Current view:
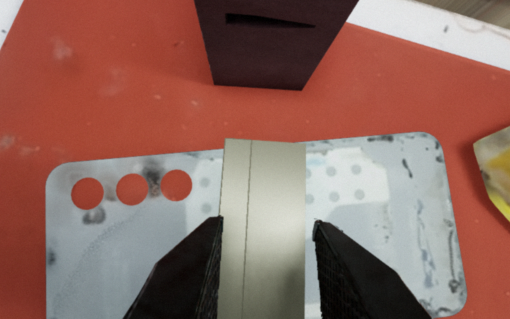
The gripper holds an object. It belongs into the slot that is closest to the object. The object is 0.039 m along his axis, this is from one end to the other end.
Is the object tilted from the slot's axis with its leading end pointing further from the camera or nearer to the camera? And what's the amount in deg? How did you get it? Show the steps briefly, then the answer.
If it were straight, the object would be seen about 80° from end-on
It's seen about 73° from end-on
Its back end leans 80 - 73 = 7° nearer to the camera, so its leading end points further from the camera
So: 7 degrees further

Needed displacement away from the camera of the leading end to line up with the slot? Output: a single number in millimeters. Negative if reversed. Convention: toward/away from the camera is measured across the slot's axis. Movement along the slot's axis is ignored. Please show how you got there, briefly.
Leading end at (265, 140), slot at (270, 23)
Gap along the axis ≈ 31.1 mm
Pushed straight in, it lands at (270, 19)
Its miss has a component of 3.9 px nearer to the camera
Scale that way ≈ 2.42 px/mm
Offset = 3.9 / 2.42 = 1.6 mm
So: 1.6

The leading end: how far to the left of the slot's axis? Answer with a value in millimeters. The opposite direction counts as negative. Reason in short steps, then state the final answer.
Leading end at (265, 140), slot at (270, 23)
Gap along the axis ≈ 31.1 mm
Pushed straight in, it lands at (270, 19)
Its miss has a component of 0.2 px to the left
Scale that way ≈ 3.92 px/mm
Offset = 0.2 / 3.92 = 0.1 mm
So: 0.1
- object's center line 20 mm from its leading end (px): (261, 227)
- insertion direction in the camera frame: [0.05, -0.99, 0.12]
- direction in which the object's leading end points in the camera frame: [0.05, -0.97, 0.23]
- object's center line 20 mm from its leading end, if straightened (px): (262, 226)
